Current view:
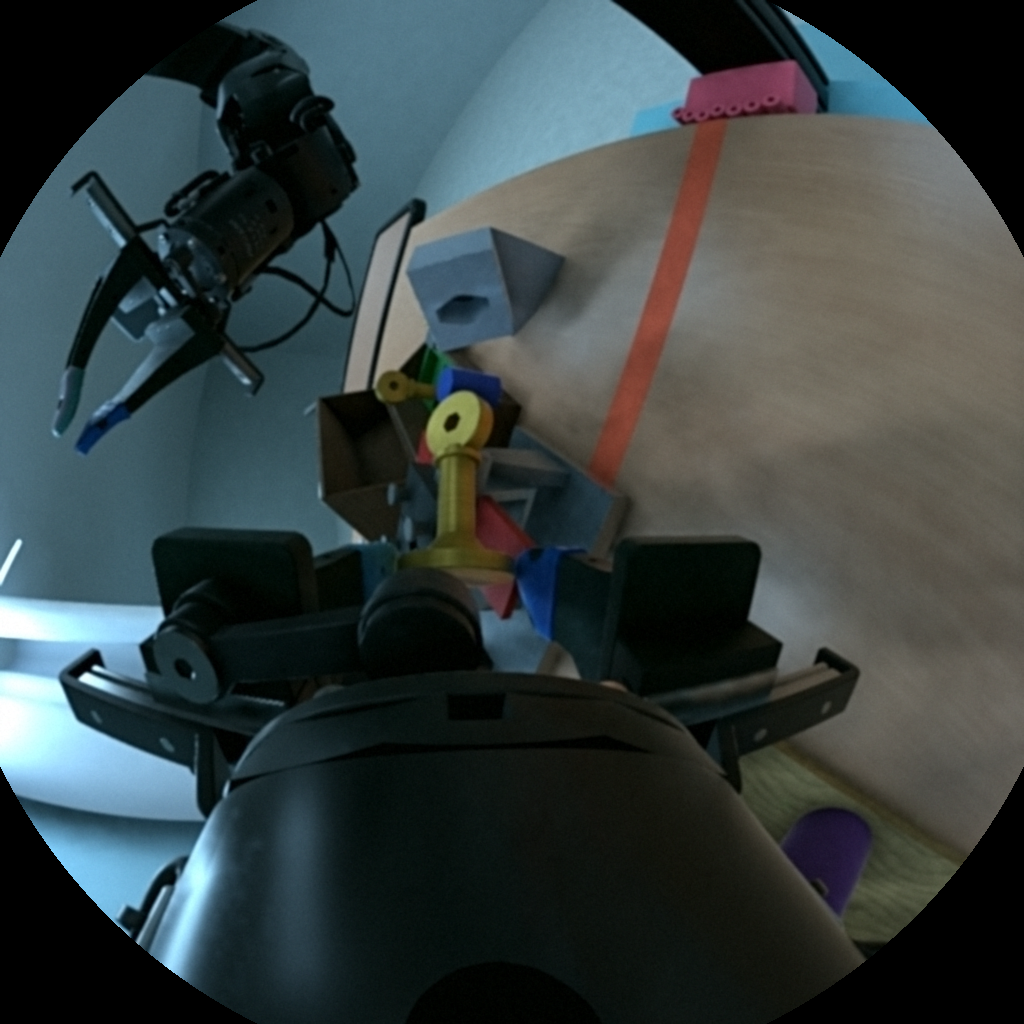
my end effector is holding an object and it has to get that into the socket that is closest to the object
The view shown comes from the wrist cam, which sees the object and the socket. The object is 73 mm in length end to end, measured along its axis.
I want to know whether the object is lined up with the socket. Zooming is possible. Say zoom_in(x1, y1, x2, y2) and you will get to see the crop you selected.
zoom_in(200, 180, 690, 670)
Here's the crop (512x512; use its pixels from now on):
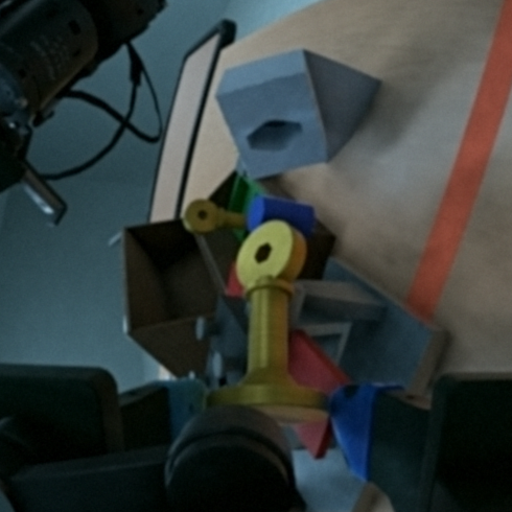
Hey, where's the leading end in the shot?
x=271, y=227
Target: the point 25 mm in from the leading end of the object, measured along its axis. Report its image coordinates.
x=269, y=283
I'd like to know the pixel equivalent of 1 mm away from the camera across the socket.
1.6
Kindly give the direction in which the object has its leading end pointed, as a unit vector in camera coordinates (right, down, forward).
[-0.04, -0.94, 0.33]
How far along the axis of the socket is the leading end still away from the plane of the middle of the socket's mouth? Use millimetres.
76 mm
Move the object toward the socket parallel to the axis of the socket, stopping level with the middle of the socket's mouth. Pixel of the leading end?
x=274, y=135
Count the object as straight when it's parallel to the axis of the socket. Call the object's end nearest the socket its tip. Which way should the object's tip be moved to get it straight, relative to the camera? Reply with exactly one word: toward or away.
away
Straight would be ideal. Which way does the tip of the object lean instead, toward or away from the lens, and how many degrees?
Toward the lens, 13.2°
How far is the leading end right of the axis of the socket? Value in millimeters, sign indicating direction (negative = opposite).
0
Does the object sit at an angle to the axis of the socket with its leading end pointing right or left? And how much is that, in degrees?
0.8° right
